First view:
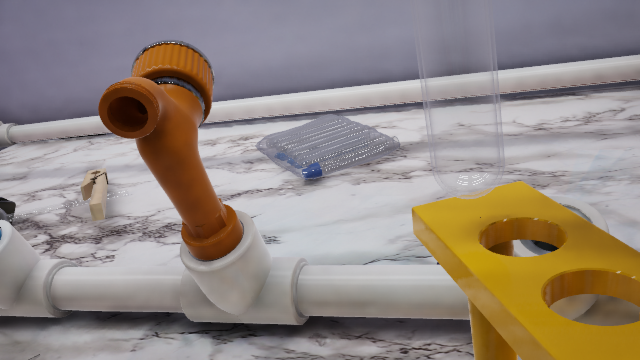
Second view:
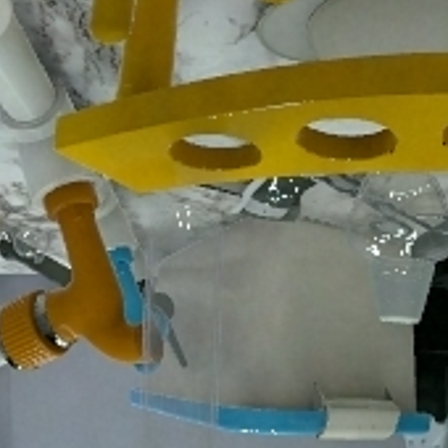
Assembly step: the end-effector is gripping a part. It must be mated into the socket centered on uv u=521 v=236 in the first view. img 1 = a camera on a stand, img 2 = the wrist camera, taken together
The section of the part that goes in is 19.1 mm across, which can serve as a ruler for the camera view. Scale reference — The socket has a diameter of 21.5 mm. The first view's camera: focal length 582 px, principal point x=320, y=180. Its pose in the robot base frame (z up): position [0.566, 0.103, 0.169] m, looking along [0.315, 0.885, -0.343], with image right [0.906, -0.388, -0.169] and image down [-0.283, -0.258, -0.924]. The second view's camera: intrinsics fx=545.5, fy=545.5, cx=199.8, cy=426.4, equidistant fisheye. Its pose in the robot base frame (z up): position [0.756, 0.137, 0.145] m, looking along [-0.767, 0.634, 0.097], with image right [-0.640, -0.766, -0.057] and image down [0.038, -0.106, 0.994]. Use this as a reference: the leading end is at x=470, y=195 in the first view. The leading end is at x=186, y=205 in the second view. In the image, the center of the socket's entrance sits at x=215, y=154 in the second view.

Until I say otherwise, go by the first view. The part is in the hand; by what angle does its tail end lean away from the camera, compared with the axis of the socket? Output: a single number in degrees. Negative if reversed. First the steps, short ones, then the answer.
If it were straight, the part would be seen about 66° from end-on
It's seen about 65° from end-on
Its tail end leans 66 - 65 = 1° closer to the camera, so its leading end points farther from the camera
Answer: -1
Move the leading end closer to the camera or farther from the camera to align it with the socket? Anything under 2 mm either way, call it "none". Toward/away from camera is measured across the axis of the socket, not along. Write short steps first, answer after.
The first view: leading end at x=470, y=195, socket at x=521, y=236
The second view: leading end at x=186, y=205, socket at x=215, y=154
Let g be the gap along the axis, d the offset away from the first view's camera, and s the offset to the right in the first view
s ≈ -12.5 mm
In the first view it looks 11.5 mm out along the axis: 0.89 g + 0.46 d + 0.02 s = 11.5
In the second view it looks -6.6 mm across the axis (right is positive): -1.0 d - 0.04 s = -6.6
Solving: g = 9.5 mm, d = 7.1 mm
Answer: Closer
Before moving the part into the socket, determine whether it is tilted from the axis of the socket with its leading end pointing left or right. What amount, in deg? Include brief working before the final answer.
Leading end at x=470, y=195
50 mm back along its center line: x=451, y=14
If it were straight, that would be at x=454, y=13
The difference has a component of 3.1 px left
At about 4.13 px/mm, that's 3.1 / 4.13 = 0.8 mm
Its tail end leans asin(0.8 / 50) = 1° that way, so its leading end points right
Answer: 1° right
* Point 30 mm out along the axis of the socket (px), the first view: x=515, y=129
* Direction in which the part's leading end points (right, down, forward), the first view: [0.19, 0.92, 0.36]
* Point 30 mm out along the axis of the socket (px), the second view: x=208, y=273
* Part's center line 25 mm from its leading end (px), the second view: x=182, y=299
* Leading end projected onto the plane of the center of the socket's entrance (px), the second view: x=189, y=171
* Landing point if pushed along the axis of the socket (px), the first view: x=473, y=226
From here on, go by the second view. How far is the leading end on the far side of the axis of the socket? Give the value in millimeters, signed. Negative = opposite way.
12.9
